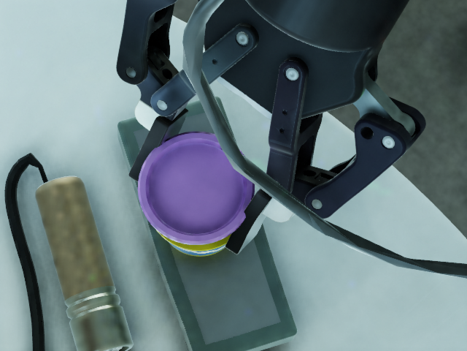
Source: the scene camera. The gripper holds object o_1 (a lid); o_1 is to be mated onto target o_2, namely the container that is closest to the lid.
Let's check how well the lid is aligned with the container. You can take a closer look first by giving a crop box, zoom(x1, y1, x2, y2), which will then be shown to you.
zoom(100, 60, 330, 290)
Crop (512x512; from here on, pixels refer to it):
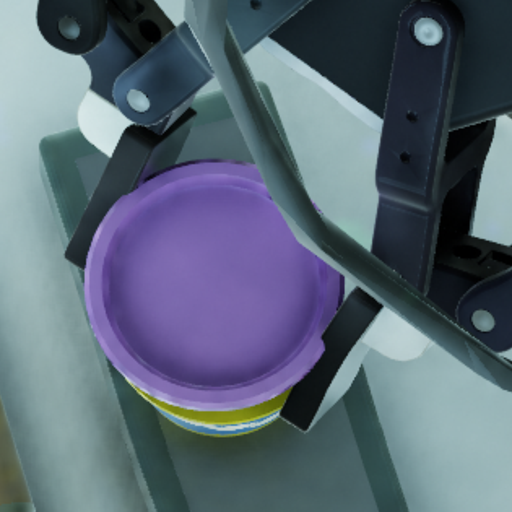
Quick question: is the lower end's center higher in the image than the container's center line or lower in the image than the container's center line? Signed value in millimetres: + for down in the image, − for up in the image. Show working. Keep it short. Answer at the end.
Lower end at (214, 286), container at (221, 309)
Gap along the axis ≈ 20.1 mm
Pushed straight on, it lands at (214, 310)
Its miss has a component of 0.4 px down in the image
Scale that way ≈ 4.76 px/mm
Offset = 0.4 / 4.76 = 0.1 mm
Answer: 0.1
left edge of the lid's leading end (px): (84, 286)
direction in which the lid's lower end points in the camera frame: [-0.02, 0.20, 0.98]
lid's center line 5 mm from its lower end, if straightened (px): (214, 280)
